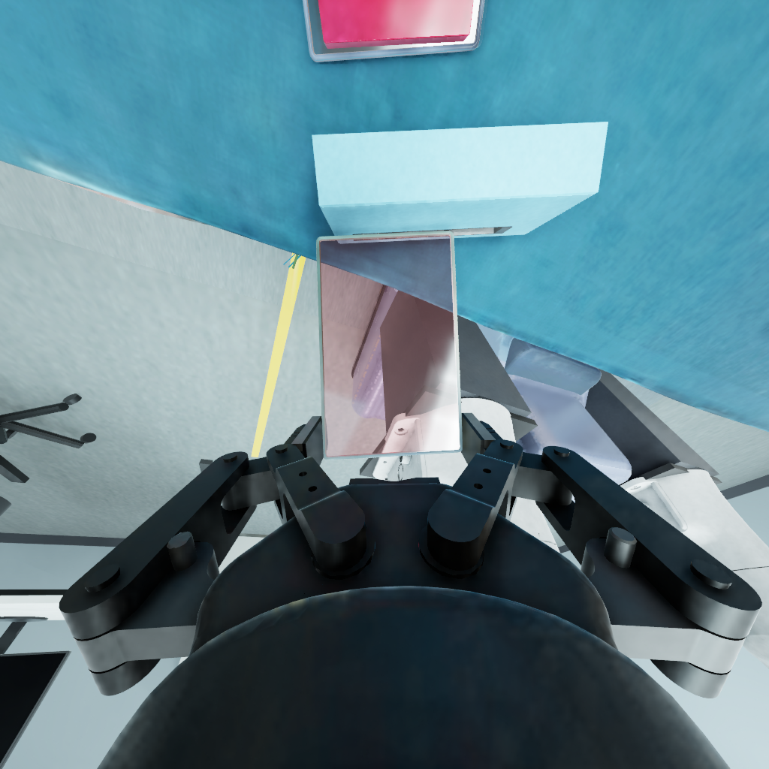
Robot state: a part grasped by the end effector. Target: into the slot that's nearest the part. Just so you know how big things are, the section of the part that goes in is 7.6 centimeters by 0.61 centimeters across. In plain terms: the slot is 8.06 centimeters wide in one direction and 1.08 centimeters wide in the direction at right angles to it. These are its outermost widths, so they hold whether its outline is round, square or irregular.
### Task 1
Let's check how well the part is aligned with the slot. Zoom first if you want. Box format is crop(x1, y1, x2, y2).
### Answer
crop(170, 120, 640, 590)
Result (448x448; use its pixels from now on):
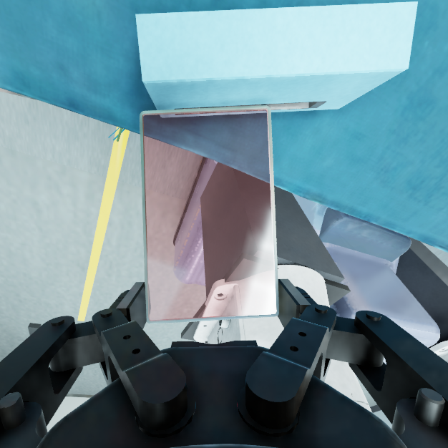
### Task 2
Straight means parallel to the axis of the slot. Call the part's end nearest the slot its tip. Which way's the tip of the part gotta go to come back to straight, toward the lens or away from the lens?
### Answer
Toward
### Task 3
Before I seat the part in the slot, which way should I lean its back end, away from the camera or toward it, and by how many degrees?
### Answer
Away from the camera, by 11 degrees.
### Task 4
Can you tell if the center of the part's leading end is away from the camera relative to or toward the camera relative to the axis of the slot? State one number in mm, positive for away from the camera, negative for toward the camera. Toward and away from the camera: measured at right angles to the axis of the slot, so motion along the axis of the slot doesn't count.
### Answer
-12.1
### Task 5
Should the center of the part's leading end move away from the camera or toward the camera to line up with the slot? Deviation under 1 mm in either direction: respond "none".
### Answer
Away
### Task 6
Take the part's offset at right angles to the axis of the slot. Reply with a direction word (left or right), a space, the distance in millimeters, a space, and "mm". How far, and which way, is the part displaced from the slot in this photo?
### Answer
left 26.5 mm
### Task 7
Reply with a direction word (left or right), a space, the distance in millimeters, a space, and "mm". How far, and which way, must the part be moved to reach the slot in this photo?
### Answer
right 26.5 mm
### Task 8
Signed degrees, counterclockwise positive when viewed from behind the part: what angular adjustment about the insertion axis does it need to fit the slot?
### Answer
-2
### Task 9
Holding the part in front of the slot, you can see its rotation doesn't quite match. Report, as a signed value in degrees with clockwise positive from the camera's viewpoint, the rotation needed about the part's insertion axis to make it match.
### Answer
+2 degrees
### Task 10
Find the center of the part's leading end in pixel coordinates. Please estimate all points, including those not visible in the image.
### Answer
(204, 109)
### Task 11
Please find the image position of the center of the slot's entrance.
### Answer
(248, 108)
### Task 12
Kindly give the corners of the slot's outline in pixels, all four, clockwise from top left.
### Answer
(182, 108), (318, 101), (309, 108), (183, 114)
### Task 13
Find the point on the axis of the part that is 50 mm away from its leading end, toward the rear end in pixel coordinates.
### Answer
(207, 196)
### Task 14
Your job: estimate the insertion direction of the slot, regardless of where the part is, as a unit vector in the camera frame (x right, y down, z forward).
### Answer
[-0.05, -0.97, -0.25]
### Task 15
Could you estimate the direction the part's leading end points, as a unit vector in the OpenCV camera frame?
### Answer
[-0.04, -1.00, -0.06]
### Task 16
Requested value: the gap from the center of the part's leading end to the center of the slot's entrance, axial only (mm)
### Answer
2.0 mm
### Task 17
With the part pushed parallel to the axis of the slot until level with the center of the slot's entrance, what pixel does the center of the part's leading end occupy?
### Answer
(204, 105)
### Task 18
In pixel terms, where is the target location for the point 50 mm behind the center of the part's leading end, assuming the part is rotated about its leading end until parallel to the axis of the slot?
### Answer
(208, 197)
